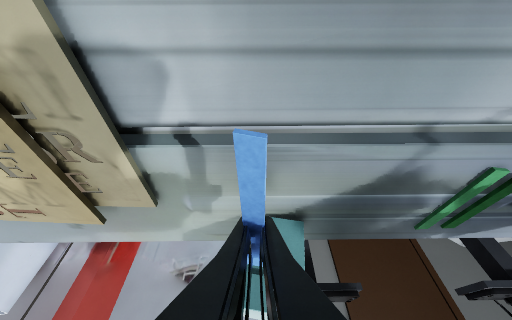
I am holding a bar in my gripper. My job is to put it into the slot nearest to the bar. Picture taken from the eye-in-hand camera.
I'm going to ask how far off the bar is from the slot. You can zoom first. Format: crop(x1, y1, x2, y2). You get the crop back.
crop(200, 210, 300, 310)
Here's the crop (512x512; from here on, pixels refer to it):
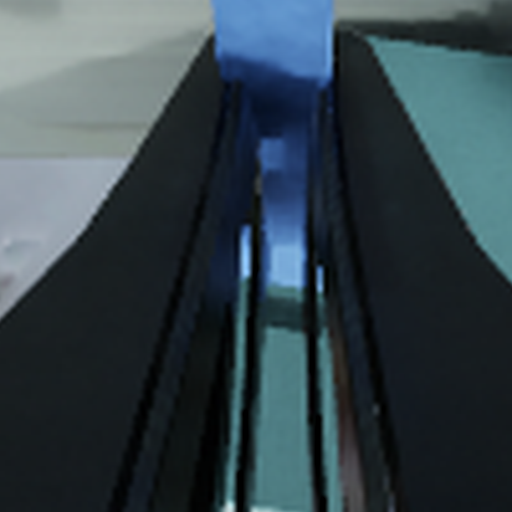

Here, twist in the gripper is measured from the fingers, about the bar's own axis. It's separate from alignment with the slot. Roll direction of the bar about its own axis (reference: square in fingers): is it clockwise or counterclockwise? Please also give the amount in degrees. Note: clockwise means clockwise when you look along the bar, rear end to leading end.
Clockwise, 9°

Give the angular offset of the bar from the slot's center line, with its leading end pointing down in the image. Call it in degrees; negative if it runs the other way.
7

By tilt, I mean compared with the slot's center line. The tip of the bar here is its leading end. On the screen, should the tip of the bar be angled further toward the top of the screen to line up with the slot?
Yes

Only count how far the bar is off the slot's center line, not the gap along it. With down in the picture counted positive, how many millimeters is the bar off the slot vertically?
2.8 mm
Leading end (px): (284, 271)
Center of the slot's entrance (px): (288, 313)
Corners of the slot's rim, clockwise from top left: (252, 291), (327, 305), (324, 336), (247, 322)
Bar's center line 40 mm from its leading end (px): (279, 68)
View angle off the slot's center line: 14°
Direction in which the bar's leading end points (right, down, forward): [0.01, 0.79, 0.61]
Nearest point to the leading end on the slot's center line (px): (288, 245)
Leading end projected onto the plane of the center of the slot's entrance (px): (284, 337)
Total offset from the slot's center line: 2.8 mm
